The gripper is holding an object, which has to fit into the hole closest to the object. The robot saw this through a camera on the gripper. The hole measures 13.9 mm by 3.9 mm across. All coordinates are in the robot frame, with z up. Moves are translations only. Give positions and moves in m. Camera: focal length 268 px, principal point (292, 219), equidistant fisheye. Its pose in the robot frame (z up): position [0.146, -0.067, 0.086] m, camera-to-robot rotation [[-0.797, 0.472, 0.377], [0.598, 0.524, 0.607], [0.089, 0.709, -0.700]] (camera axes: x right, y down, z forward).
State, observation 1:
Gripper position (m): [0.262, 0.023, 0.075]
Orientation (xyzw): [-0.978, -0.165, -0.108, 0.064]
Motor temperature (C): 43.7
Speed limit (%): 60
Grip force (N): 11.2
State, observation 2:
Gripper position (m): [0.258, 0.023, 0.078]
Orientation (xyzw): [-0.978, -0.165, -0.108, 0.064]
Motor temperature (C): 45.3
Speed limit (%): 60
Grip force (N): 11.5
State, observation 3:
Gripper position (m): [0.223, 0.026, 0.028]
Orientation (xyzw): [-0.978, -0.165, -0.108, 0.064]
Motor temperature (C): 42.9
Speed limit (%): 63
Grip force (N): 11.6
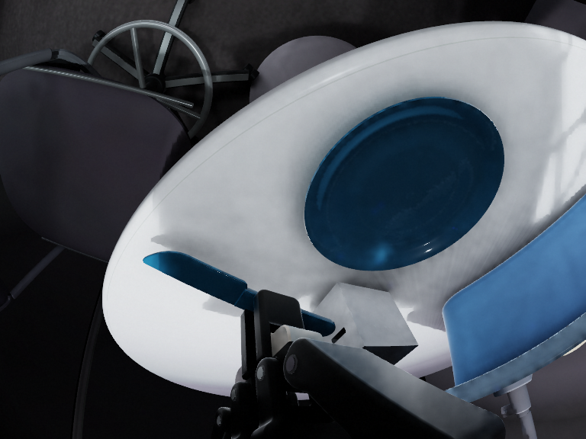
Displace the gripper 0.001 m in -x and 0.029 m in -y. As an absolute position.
[0.222, -0.003, 0.028]
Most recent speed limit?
63%
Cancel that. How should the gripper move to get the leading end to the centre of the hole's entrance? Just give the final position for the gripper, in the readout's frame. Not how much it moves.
[0.226, 0.038, 0.028]
